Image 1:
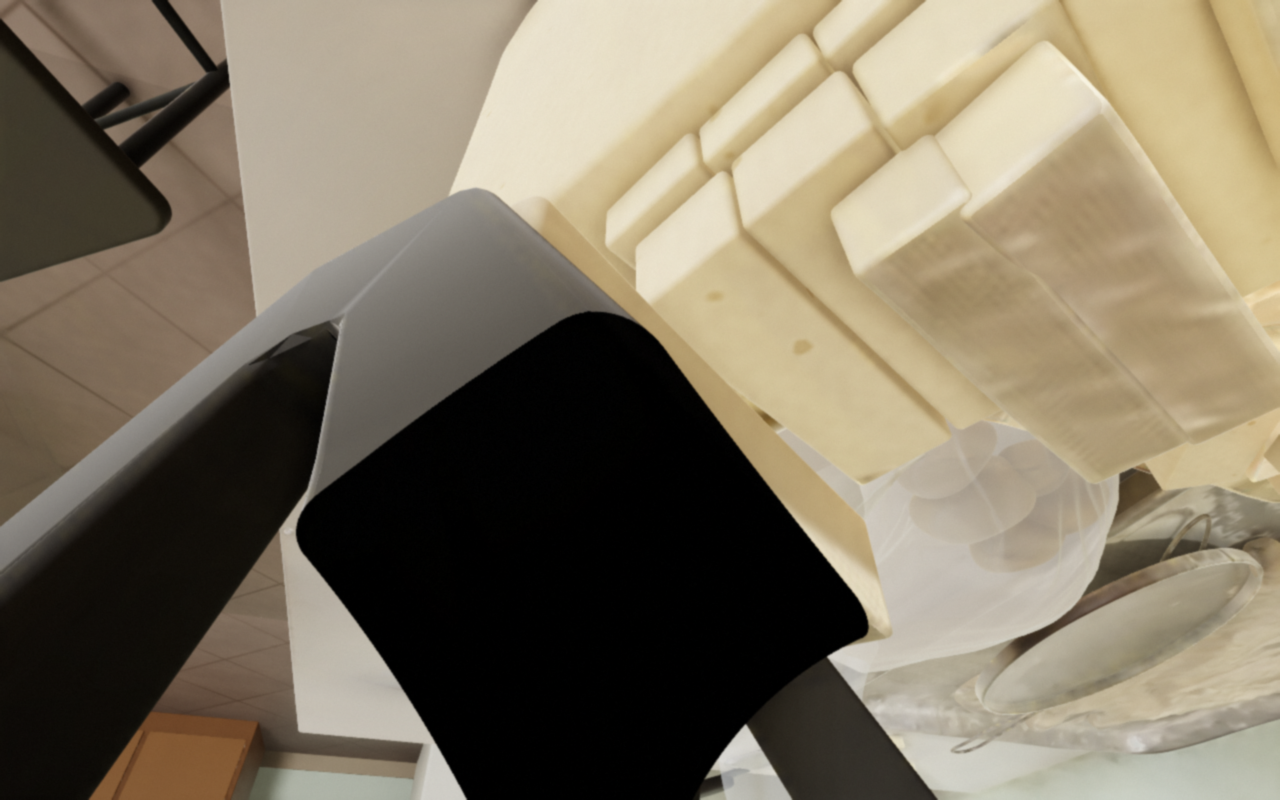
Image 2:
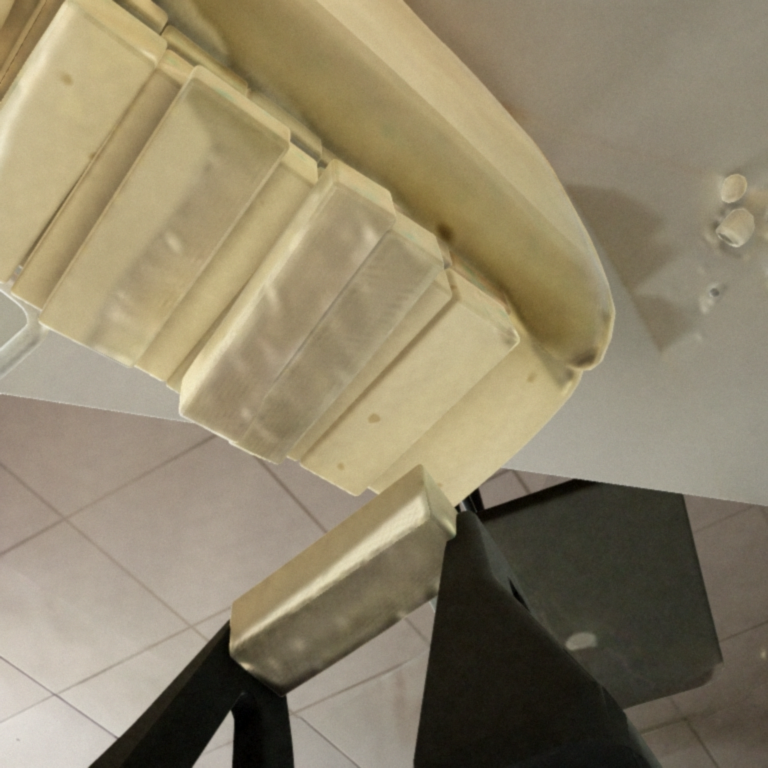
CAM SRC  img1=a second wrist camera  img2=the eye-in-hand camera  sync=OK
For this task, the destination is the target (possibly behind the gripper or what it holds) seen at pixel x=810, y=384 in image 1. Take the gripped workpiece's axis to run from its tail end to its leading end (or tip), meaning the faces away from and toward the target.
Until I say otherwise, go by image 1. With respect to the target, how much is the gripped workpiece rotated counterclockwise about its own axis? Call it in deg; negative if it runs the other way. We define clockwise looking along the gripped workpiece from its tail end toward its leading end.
-6.6
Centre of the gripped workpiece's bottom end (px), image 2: [345, 562]
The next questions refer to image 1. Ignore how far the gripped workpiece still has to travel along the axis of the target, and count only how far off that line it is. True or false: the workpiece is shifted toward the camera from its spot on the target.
True
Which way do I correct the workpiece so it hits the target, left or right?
right
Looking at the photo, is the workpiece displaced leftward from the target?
Yes
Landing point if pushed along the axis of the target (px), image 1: [649, 291]
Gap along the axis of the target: 18.9 mm
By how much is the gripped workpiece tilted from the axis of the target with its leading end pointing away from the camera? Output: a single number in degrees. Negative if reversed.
1.0
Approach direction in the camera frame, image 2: [-0.08, -0.56, 0.82]
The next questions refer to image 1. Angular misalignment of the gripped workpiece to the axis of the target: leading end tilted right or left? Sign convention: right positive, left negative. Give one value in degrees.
1.1
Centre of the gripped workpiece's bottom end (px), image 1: [652, 421]
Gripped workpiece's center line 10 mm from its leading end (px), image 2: [347, 604]
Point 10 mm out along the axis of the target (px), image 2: [411, 438]
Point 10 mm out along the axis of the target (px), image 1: [826, 445]
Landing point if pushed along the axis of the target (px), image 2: [340, 494]
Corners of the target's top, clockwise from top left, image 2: [461, 295], [522, 341], [358, 500], [296, 465]
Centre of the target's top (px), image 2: [405, 405]
